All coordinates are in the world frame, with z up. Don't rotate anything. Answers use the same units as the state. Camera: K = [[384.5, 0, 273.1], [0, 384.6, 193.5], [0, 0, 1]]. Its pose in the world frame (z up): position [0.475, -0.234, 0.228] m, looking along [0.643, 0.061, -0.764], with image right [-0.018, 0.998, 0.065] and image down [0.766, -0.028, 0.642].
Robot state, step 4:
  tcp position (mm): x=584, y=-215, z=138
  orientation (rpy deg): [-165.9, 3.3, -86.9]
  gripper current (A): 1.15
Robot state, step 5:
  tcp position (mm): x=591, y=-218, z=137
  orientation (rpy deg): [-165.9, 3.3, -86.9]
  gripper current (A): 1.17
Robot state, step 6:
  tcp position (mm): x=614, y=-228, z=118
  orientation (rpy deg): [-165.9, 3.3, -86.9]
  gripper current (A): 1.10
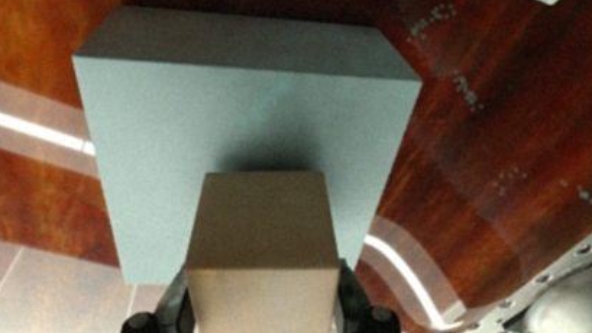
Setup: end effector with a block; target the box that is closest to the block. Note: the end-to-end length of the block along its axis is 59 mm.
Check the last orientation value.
[-165.9, 3.3, -86.9]
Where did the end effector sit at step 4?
x=584, y=-215, z=138
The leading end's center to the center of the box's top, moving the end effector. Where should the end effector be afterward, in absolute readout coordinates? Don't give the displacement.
x=612, y=-238, z=110
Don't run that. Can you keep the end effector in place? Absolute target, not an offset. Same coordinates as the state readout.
x=614, y=-228, z=118
